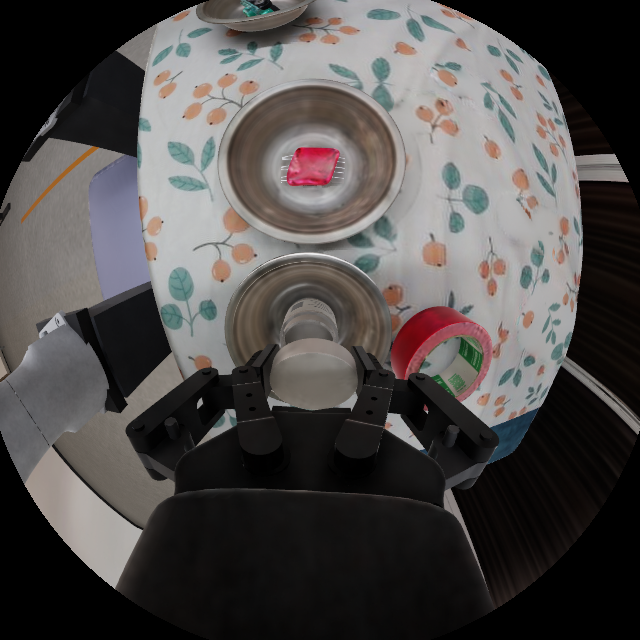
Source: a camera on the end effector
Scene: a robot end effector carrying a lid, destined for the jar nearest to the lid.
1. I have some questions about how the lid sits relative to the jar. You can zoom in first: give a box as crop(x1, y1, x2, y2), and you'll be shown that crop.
crop(240, 260, 400, 420)
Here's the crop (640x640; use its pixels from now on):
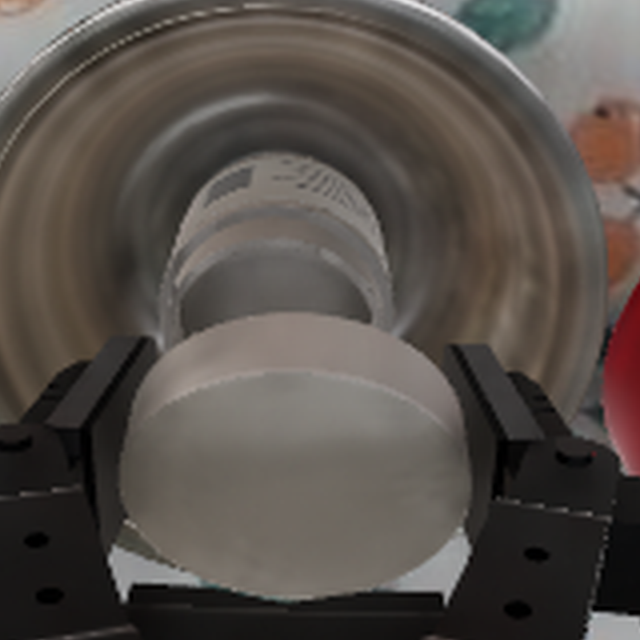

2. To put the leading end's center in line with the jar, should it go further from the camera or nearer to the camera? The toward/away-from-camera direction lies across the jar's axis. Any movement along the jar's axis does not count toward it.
Further

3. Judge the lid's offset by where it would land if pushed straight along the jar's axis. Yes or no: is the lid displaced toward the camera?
Yes

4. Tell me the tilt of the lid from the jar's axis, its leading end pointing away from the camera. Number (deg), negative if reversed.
-13

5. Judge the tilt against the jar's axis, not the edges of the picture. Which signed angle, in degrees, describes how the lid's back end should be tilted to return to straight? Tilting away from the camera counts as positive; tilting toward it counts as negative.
-13°
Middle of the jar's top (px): [274, 342]
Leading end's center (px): [296, 441]
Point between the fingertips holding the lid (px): [298, 401]
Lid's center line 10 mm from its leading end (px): [294, 491]
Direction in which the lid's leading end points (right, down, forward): [0.01, -0.56, 0.83]
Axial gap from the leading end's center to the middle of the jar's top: 39 mm
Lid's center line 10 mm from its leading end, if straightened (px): [295, 480]
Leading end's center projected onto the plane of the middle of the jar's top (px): [298, 327]
